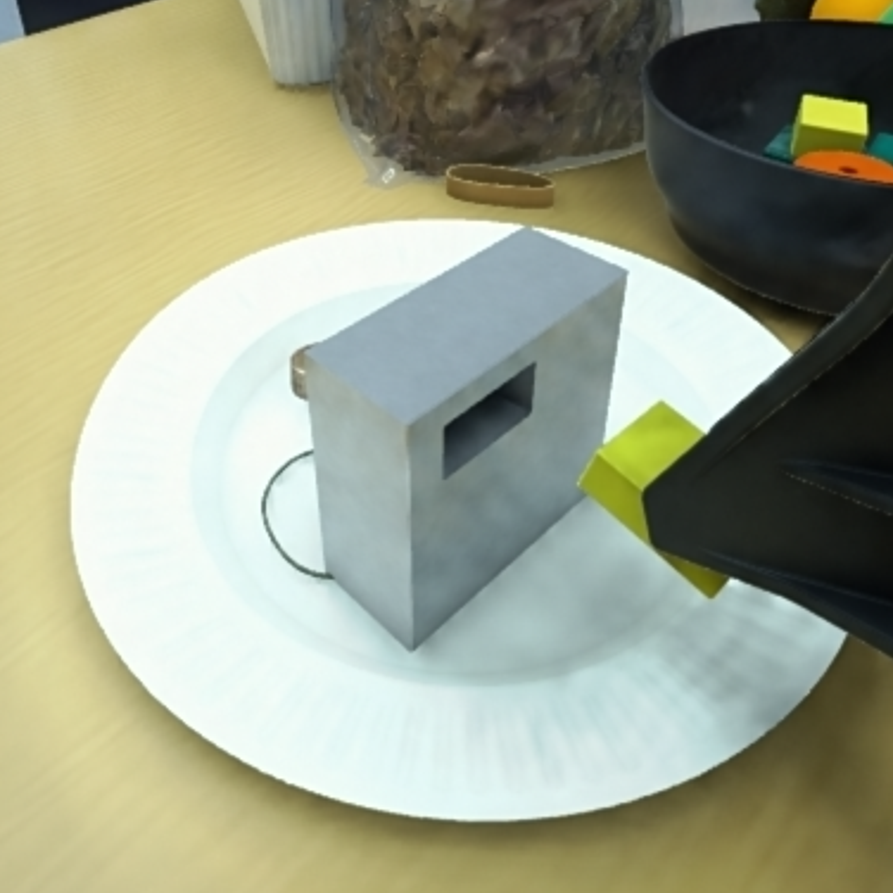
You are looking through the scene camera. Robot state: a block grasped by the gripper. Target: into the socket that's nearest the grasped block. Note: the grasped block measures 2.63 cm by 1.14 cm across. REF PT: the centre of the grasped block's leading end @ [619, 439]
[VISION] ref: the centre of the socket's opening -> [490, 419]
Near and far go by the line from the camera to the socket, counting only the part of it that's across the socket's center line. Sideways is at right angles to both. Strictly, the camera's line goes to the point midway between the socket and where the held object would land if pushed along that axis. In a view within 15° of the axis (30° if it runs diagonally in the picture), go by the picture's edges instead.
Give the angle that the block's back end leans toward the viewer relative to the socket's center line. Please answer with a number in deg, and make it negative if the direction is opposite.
-11
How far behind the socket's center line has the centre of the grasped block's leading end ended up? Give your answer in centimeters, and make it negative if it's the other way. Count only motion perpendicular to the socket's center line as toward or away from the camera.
0.1
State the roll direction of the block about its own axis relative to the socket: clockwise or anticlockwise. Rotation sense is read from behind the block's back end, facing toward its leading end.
clockwise
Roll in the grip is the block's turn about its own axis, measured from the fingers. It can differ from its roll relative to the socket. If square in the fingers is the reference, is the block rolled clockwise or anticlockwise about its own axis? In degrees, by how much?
0 degrees
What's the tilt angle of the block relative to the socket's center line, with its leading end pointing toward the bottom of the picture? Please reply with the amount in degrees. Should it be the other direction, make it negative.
-9
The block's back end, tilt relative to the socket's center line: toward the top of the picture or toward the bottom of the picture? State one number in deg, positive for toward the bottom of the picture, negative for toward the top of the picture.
9
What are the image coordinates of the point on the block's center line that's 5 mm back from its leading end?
[639, 455]
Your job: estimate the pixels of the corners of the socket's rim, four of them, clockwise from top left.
[443, 426], [536, 360], [531, 413], [442, 481]
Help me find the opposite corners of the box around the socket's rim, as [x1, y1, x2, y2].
[442, 360, 536, 481]
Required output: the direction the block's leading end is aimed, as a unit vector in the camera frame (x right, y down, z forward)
[-0.67, -0.56, 0.49]
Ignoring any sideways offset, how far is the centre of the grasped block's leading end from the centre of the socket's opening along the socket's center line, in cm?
2.7 cm
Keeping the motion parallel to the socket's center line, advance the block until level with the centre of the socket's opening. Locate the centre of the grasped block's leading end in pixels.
[517, 379]
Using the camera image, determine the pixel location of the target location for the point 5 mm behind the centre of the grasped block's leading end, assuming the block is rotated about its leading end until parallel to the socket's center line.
[640, 452]
